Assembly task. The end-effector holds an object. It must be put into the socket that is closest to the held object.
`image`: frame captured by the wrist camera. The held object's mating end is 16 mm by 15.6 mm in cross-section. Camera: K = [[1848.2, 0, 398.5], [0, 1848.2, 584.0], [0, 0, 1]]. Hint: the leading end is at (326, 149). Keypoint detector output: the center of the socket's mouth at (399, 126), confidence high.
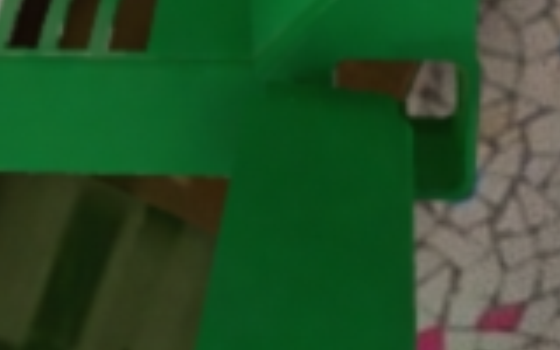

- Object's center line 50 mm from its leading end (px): (310, 331)
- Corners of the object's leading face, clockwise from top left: (267, 78), (399, 94), (383, 218), (256, 203)
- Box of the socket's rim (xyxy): [331, 58, 469, 191]
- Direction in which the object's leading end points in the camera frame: [0.00, -0.55, 0.83]
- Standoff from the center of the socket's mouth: 2.4 mm
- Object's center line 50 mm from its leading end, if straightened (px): (315, 336)
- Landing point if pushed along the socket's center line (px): (327, 142)
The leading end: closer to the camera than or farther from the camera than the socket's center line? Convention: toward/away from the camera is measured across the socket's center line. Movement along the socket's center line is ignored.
Farther
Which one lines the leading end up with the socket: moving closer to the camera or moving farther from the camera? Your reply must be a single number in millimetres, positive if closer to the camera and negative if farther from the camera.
2.3
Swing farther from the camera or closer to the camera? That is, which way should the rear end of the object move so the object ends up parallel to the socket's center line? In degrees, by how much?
Farther, 1°
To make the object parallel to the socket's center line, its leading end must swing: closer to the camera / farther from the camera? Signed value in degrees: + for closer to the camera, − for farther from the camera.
1
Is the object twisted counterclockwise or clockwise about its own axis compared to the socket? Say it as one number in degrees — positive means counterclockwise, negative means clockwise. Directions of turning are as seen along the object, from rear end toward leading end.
-5
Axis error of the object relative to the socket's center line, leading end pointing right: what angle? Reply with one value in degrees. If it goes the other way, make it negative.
1
